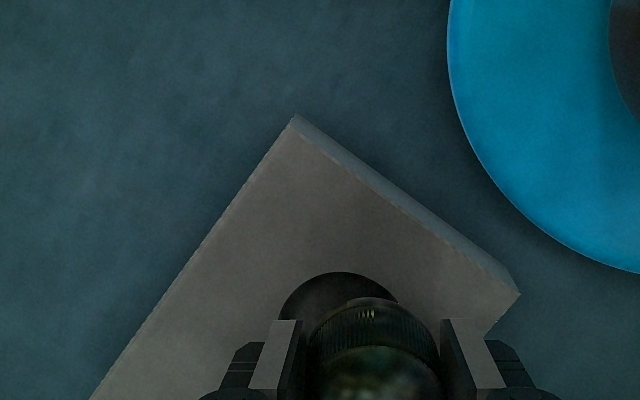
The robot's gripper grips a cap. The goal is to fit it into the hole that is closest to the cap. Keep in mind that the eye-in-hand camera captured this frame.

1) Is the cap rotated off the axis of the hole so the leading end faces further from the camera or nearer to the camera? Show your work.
If it were straight, the cap would be seen about 28° from end-on
It's seen about 30° from end-on
Its rear end leans 30 - 28 = 2° further from the camera, so its leading end points nearer to the camera
=> nearer

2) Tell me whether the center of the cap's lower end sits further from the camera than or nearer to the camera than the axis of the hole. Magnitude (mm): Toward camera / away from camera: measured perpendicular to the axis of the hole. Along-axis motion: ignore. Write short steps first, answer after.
Leading end at [372, 357], hole at [343, 336]
Gap along the axis ≈ 10.0 mm
Pushed straight in, it lands at [371, 337]
Its miss has a component of 0.4 px nearer to the camera
Scale that way ≈ 3.82 px/mm
Offset = 0.4 / 3.82 = 0.1 mm
=> 0.1 mm nearer
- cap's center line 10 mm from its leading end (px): [372, 381]
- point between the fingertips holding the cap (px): [373, 373]
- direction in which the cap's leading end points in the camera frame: [0.05, -0.30, 0.95]
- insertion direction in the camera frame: [0.06, -0.26, 0.96]
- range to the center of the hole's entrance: 17.2 cm
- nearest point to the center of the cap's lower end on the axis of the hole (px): [341, 356]
